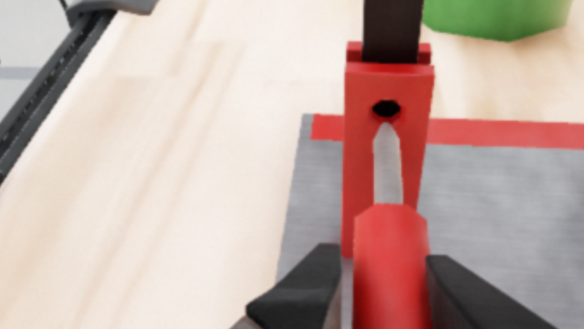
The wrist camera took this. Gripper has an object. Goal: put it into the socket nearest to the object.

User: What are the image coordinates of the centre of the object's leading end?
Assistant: (385, 125)
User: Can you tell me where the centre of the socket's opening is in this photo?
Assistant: (386, 114)
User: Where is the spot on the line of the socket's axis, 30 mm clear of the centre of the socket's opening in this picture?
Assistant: (388, 195)
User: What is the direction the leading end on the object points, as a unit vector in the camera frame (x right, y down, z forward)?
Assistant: [0.05, -0.66, 0.75]
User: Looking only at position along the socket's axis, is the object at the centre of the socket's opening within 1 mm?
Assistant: no
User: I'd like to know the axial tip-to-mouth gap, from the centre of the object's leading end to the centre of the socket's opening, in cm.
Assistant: 0.8 cm
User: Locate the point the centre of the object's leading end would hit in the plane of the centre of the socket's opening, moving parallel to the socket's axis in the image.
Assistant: (385, 105)
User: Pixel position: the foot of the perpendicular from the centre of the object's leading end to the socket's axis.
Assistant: (387, 134)
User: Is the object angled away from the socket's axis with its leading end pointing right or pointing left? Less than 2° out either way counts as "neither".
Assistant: neither
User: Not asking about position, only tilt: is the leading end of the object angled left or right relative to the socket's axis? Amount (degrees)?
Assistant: left, 1°
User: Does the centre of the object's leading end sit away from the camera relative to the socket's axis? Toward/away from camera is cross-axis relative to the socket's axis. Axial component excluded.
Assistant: no
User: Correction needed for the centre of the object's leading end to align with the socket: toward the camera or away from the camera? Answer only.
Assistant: away
